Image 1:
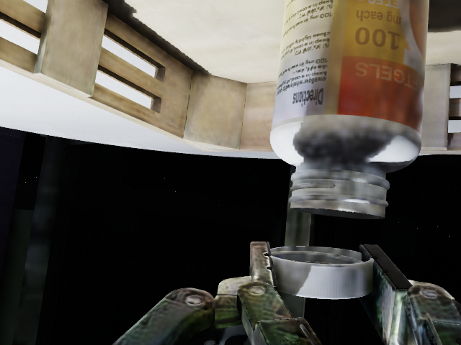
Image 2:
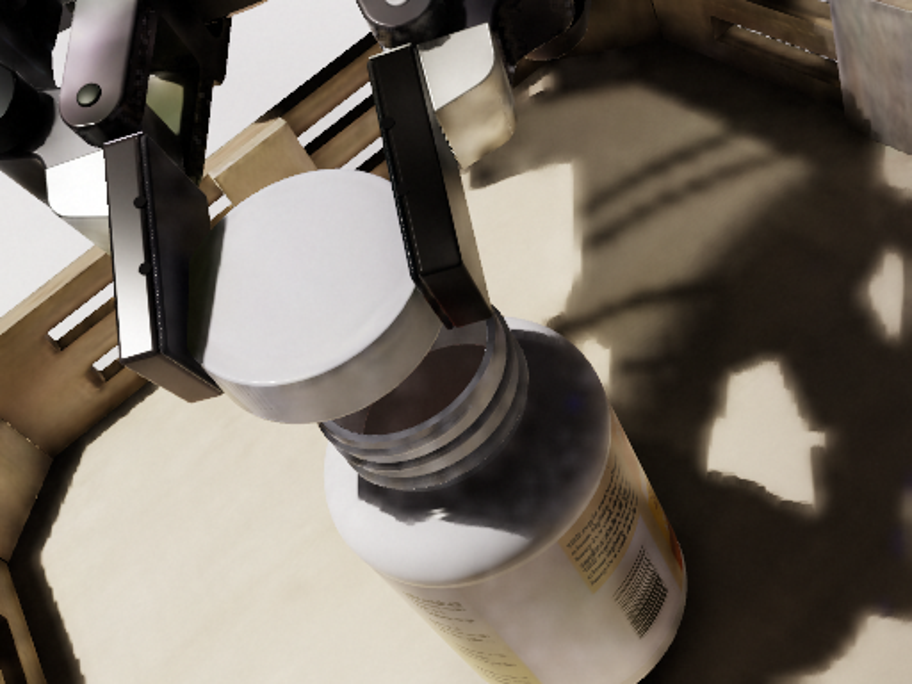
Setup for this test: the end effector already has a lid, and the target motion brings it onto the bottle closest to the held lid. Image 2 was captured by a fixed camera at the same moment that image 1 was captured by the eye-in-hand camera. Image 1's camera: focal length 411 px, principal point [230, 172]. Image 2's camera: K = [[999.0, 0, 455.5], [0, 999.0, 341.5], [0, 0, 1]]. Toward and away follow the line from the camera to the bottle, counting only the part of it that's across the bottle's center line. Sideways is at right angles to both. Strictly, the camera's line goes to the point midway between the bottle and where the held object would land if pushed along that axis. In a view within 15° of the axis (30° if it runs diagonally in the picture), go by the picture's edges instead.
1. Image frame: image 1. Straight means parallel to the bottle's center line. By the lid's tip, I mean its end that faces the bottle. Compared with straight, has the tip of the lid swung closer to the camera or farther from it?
closer
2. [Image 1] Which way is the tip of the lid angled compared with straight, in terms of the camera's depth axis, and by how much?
Toward the camera, 8°
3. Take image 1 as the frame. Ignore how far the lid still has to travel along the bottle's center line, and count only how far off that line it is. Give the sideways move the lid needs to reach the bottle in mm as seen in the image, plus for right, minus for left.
+5.4 mm
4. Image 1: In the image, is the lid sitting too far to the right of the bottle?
No
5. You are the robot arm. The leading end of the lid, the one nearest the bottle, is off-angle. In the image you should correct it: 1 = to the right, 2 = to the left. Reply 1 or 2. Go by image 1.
1
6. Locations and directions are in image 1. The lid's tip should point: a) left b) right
b
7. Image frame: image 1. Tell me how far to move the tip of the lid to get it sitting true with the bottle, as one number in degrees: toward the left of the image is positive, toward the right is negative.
-4°
